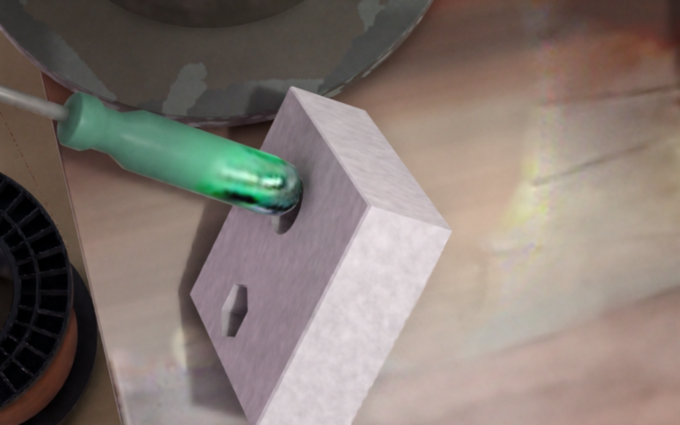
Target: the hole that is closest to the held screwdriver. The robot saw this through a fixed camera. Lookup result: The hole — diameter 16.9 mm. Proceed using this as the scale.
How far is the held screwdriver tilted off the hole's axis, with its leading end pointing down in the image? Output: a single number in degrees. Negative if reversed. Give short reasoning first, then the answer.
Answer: Leading end at (291, 193)
50 mm back along its center line: (124, 137)
If it were straight, that would be at (119, 140)
The difference has a component of 4.8 px up in the image
At about 3.99 px/mm, that's 4.8 / 3.99 = 1.2 mm
Its tail end leans asin(1.2 / 50) = 1° that way, so its leading end points down in the image
So: 1

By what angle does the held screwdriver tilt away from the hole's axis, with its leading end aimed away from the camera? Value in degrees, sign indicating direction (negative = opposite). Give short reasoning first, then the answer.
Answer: If it were straight, the held screwdriver would be seen about 65° from end-on
It's seen about 62° from end-on
Its tail end leans 65 - 62 = 3° toward the camera, so its leading end points away from the camera
So: 3

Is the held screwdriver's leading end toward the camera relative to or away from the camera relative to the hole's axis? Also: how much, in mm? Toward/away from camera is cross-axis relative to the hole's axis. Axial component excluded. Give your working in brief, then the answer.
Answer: Leading end at (291, 193), hole at (287, 204)
Gap along the axis ≈ 2.1 mm
Pushed straight in, it lands at (298, 195)
Its miss has a component of 8.6 px toward the camera
Scale that way ≈ 1.63 px/mm
Offset = 8.6 / 1.63 = 5.3 mm
So: Toward, 5.3 mm
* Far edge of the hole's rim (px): (274, 200)
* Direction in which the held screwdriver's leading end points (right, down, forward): [0.82, 0.27, 0.50]
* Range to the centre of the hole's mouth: 51.1 cm
